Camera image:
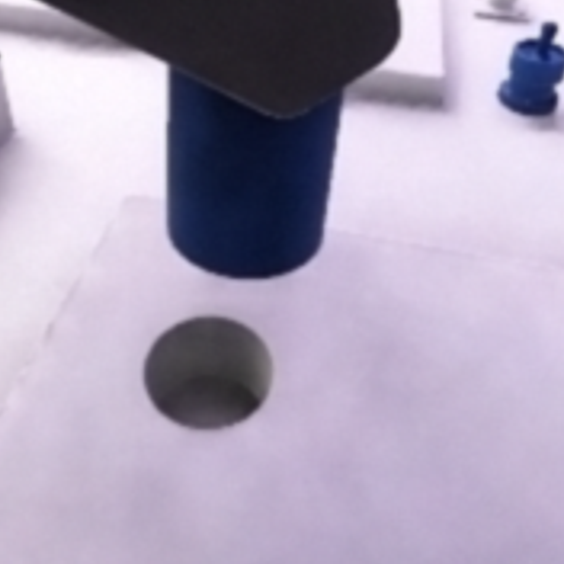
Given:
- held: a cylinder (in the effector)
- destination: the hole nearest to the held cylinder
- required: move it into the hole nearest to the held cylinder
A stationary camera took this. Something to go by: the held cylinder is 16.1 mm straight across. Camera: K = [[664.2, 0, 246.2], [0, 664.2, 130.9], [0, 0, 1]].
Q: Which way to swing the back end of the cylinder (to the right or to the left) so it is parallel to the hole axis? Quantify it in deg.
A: Left, 2°
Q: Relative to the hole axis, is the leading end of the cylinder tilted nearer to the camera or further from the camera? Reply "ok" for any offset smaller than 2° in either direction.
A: Nearer
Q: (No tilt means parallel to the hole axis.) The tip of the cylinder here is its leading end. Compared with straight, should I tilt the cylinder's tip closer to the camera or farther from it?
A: Farther from the camera.
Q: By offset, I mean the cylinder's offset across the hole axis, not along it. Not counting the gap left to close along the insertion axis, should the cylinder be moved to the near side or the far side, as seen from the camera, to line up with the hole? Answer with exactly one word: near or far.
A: far
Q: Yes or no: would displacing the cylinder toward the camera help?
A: No
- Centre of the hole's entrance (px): (209, 368)
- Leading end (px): (245, 229)
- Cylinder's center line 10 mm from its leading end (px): (251, 147)
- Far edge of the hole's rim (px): (211, 316)
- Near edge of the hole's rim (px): (206, 429)
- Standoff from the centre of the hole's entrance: 27 mm
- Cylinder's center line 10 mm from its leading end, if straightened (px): (248, 153)
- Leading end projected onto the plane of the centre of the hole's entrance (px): (238, 387)
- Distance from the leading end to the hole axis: 5 mm
